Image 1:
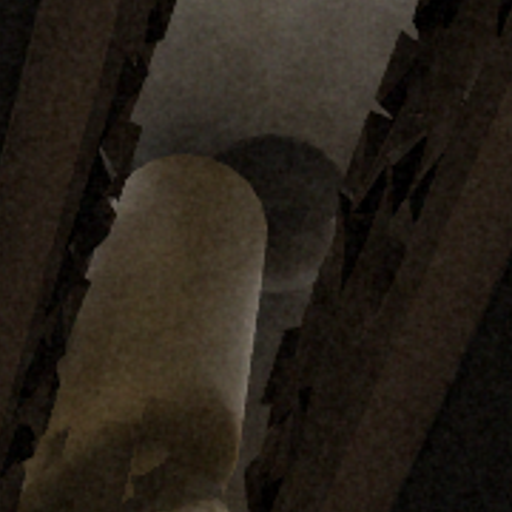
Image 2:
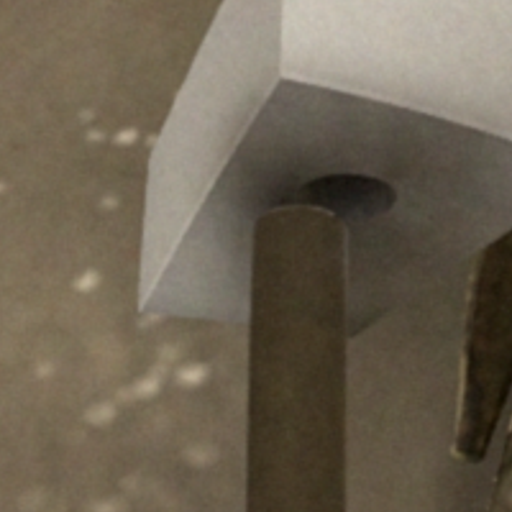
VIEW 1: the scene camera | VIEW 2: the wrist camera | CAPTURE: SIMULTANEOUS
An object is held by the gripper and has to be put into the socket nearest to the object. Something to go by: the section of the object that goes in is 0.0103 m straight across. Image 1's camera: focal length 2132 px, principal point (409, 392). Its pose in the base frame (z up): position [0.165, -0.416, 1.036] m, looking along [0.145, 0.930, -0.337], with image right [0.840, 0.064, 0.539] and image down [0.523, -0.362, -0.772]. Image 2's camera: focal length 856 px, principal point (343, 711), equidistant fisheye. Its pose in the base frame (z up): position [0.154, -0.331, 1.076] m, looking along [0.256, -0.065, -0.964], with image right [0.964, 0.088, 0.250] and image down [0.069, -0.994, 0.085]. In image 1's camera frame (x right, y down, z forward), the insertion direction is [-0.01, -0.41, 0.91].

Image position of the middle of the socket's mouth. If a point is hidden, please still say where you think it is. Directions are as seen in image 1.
(272, 214)

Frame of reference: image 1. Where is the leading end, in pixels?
(188, 226)

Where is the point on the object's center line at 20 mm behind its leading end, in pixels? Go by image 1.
(161, 339)

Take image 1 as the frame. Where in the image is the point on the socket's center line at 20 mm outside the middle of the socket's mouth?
(255, 328)

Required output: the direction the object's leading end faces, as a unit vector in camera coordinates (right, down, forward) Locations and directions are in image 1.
[-0.02, -0.39, 0.92]

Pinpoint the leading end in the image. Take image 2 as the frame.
(299, 224)

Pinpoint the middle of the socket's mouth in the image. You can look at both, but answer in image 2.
(346, 198)

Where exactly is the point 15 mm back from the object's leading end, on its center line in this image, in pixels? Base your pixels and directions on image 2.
(297, 345)

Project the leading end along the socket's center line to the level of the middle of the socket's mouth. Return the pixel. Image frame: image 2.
(299, 205)

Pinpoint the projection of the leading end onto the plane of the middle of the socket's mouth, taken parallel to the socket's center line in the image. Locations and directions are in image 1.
(191, 214)

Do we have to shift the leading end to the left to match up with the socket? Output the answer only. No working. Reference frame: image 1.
No

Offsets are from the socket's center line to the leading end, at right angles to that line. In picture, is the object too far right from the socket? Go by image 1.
No

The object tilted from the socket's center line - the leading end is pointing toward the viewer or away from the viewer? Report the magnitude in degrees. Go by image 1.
1° away

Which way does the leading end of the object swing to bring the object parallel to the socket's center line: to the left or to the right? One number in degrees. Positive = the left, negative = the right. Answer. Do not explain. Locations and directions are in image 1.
0

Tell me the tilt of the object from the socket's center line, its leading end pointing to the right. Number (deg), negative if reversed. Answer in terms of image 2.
0
